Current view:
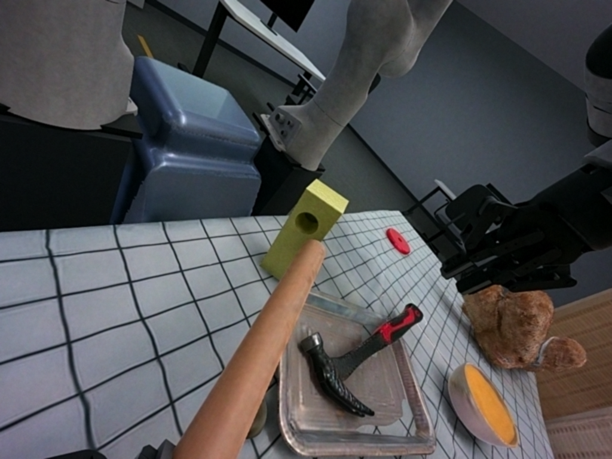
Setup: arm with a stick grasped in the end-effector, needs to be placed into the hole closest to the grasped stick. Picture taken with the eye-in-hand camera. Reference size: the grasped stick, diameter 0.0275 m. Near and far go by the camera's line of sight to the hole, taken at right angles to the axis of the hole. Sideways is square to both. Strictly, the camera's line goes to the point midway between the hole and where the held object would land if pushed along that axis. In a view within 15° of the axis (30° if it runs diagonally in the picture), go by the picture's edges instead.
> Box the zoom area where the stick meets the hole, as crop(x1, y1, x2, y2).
crop(250, 200, 410, 360)
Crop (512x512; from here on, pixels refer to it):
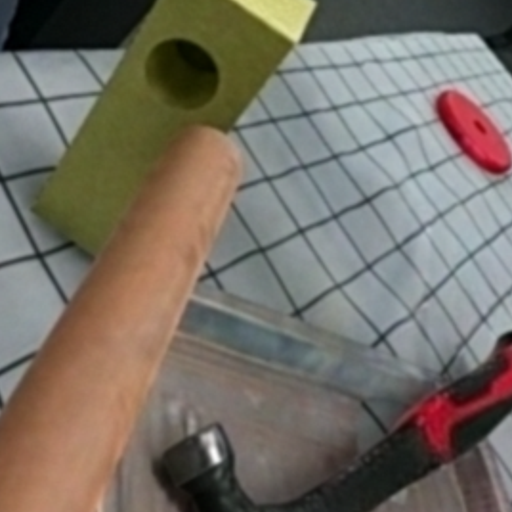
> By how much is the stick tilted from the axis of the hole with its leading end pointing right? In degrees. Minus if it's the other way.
-0.8
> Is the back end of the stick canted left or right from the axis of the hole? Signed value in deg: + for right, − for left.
+0.8
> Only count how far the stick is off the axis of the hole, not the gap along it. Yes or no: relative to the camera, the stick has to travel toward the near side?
Yes
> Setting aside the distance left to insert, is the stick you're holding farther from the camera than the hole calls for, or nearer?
Farther
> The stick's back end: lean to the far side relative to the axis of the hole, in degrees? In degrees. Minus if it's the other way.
+1.0
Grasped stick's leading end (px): [205, 159]
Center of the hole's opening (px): [181, 75]
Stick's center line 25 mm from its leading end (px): [183, 200]
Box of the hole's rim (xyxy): [144, 38, 218, 110]
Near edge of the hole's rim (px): [199, 45]
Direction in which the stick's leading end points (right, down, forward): [0.30, -0.45, 0.84]
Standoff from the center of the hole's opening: 27.3 mm
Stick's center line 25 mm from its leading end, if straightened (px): [183, 198]
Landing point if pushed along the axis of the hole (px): [225, 122]
